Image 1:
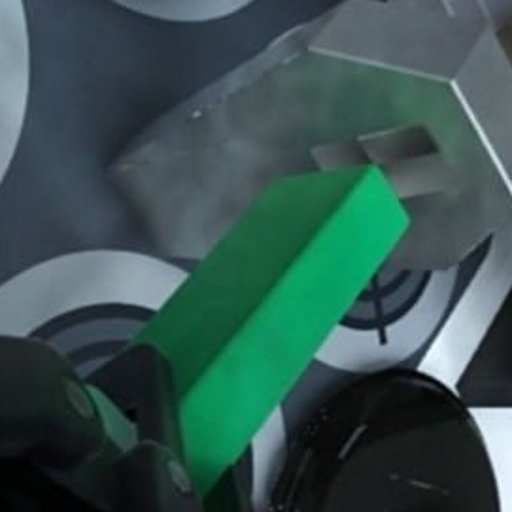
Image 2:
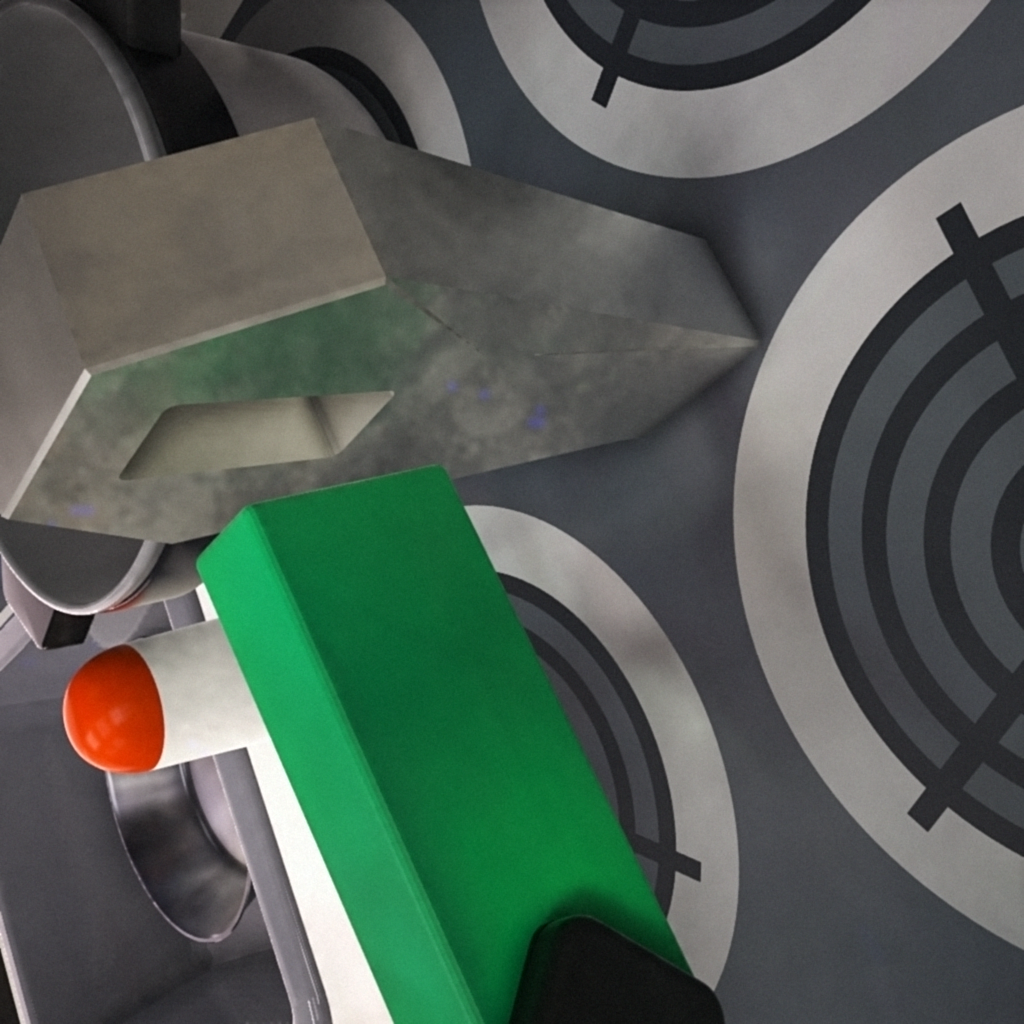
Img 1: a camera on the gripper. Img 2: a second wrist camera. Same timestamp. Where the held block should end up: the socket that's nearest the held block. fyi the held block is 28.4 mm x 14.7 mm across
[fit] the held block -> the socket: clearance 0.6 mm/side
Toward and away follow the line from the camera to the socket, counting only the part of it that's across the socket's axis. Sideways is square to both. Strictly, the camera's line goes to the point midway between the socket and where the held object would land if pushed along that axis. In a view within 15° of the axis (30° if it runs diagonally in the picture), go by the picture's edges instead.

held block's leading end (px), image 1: [341, 198]
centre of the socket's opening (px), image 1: [382, 167]
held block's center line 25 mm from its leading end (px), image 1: [271, 285]
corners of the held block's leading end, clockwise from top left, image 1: [273, 176], [377, 159], [414, 221], [309, 231]
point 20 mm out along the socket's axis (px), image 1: [337, 234]
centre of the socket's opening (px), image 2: [262, 434]
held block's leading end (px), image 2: [322, 507]
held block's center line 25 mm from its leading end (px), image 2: [413, 704]
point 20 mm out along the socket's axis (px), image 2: [325, 590]
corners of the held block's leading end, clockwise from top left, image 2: [243, 501], [446, 458], [384, 512], [188, 560]
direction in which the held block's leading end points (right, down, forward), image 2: [-0.44, -0.88, 0.19]
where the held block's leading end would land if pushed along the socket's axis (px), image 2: [292, 435]
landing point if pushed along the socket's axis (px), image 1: [362, 167]
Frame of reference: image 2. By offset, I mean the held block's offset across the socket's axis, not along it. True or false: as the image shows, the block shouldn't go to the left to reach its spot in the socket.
False
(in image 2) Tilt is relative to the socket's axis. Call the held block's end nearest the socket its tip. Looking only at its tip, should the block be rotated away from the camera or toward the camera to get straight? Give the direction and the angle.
Away from the camera, 3°
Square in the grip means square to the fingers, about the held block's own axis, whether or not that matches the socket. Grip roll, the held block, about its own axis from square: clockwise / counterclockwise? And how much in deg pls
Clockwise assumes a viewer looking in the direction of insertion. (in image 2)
3 deg clockwise
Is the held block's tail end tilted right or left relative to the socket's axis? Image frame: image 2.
right
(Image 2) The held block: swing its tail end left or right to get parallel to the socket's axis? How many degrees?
2 deg left
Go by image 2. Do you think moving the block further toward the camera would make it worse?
No
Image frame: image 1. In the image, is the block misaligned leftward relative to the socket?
Yes
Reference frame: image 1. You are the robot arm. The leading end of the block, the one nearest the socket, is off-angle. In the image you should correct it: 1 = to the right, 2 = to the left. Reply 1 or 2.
2
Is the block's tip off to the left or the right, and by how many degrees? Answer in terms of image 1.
The right, 3°
